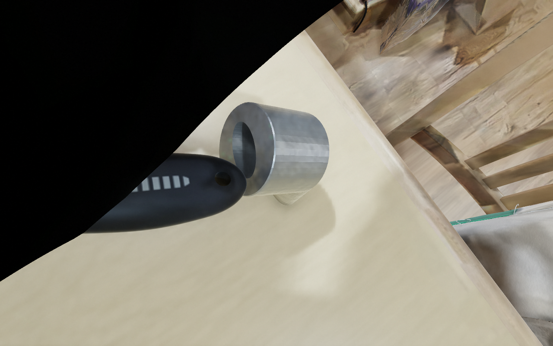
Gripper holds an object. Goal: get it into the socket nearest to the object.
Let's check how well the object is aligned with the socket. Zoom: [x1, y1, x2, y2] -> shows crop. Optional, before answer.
[100, 70, 330, 300]
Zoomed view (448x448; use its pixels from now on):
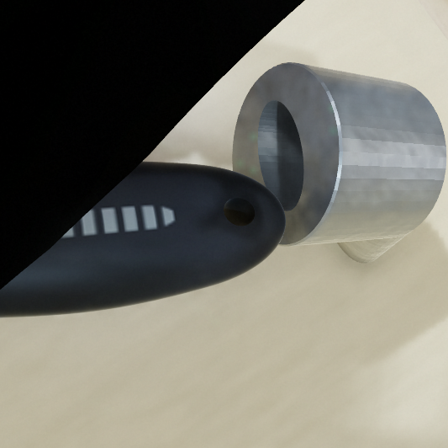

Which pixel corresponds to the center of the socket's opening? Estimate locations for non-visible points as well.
[279, 155]

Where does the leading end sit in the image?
[283, 216]

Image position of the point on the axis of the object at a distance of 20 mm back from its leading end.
[202, 224]

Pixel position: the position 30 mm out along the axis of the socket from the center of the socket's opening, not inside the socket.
[165, 149]

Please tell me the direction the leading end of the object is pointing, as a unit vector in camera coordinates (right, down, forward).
[0.83, -0.07, 0.55]

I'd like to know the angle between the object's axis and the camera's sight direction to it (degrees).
63

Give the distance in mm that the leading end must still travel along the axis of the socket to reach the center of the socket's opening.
2.6 mm

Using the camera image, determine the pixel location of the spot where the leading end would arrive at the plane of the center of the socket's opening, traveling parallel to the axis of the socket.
[292, 215]

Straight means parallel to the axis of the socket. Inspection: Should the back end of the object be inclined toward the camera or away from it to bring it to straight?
The back end should be inclined 9° toward the camera.

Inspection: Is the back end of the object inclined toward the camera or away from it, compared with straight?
The back end is inclined 9° away from the camera.

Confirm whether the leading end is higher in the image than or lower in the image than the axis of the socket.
lower

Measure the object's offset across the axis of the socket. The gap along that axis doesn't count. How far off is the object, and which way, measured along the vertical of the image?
14.8 mm toward the bottom

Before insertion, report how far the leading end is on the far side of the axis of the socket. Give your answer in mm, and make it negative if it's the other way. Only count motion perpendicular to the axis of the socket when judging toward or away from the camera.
-5.3

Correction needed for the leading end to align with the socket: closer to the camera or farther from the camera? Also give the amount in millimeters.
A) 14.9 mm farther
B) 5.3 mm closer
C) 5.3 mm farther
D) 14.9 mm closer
C
